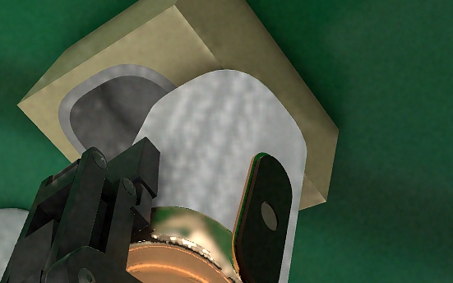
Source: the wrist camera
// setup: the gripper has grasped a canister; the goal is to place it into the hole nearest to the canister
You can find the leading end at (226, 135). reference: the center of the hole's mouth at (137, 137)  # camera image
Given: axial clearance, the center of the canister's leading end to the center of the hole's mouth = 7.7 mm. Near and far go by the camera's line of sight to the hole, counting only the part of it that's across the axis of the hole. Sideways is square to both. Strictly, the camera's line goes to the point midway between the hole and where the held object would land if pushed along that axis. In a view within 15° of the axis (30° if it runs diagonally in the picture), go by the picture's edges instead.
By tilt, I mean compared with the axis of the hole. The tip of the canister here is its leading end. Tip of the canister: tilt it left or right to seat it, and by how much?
Right by 2°

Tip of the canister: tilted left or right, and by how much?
Left by 2°

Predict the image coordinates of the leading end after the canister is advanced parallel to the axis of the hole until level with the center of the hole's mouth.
(231, 122)

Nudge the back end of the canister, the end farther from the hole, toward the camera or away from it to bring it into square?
Away from it

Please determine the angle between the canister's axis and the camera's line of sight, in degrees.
39 deg

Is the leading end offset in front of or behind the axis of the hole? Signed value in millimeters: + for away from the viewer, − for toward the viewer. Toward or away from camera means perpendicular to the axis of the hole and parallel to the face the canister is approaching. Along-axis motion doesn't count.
-26.8

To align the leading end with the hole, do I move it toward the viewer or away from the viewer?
Away

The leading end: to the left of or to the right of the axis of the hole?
Right

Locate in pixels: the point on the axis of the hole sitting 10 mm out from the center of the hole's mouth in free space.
(128, 153)

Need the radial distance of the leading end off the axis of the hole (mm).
38.8 mm
